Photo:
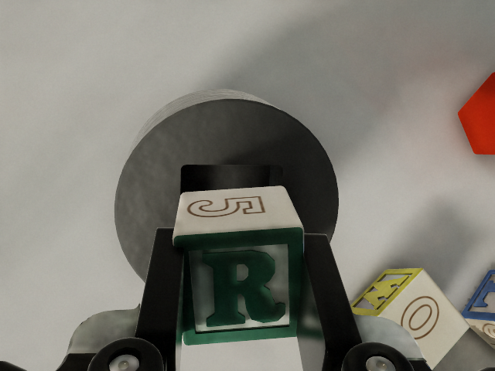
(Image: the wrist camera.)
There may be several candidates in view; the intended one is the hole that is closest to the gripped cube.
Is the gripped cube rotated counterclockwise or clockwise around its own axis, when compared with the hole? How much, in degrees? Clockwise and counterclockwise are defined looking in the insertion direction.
5.4° counterclockwise
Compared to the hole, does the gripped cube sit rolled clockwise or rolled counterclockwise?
counterclockwise
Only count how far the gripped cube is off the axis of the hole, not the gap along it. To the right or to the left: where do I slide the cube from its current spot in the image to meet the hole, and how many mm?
To the right, 1.1 mm
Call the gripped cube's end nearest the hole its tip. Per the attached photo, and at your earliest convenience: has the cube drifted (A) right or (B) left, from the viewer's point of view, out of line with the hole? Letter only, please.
B
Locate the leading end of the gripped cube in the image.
[235, 236]
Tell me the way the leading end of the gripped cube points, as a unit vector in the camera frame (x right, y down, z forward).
[-0.06, -0.31, 0.95]
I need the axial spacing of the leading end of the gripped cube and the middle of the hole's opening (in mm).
11.4
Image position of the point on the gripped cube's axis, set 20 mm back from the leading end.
[238, 267]
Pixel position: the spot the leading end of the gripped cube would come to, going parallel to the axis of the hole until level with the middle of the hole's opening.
[230, 222]
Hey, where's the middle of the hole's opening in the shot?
[230, 213]
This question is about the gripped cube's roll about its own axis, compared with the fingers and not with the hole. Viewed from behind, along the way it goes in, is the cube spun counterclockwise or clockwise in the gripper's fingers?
counterclockwise
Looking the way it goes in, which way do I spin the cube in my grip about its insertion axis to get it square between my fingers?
Clockwise
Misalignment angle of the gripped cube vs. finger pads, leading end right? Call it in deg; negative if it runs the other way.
-0.1
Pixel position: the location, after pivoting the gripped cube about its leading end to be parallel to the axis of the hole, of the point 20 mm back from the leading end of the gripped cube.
[246, 265]
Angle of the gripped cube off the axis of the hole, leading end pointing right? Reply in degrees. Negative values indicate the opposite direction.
5.9
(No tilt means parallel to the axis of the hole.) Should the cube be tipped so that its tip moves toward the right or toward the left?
Its tip should move toward the left.
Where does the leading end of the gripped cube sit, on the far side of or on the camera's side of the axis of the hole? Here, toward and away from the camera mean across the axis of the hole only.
far side
